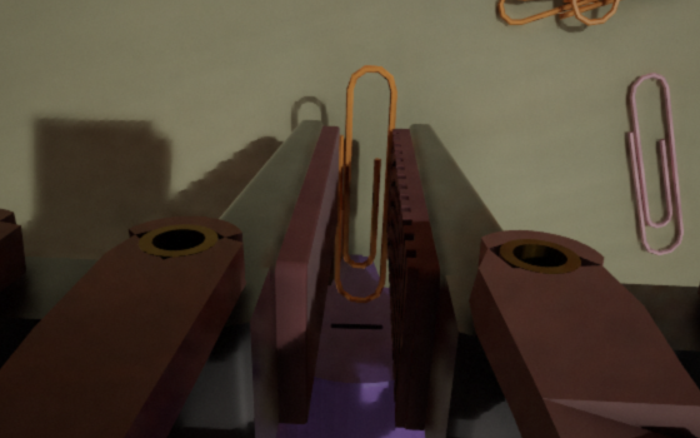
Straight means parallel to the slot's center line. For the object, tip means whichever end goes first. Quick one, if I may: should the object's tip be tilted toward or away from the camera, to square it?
Toward

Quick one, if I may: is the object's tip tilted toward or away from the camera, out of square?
Away

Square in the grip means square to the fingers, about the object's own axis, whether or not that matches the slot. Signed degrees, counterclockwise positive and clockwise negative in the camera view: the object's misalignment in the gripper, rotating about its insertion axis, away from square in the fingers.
-5.0°

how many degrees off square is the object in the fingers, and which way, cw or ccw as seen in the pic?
5.0° cw

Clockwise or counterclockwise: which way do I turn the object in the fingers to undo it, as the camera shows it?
counterclockwise

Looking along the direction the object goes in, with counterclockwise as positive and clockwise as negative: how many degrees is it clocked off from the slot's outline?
-6.3°

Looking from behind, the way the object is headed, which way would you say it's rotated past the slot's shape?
Clockwise.
